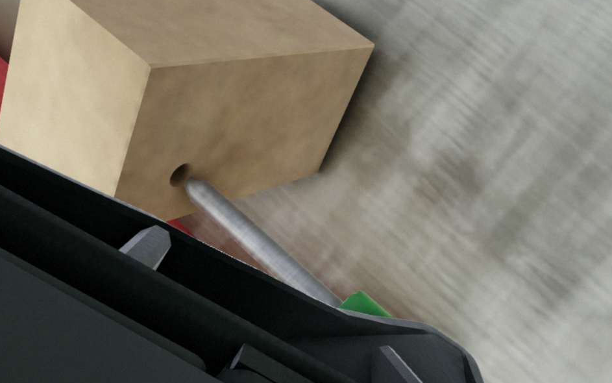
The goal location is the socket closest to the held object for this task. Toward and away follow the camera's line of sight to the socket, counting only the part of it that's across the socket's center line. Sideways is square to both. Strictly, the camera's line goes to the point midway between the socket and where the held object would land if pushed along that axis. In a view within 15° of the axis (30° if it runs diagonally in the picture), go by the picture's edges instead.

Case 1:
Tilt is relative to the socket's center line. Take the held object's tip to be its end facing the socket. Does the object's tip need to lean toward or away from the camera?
It needs to lean away from the camera.
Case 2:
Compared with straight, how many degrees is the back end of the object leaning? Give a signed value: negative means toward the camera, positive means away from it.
+3°
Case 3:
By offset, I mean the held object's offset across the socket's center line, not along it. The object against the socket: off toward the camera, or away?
away
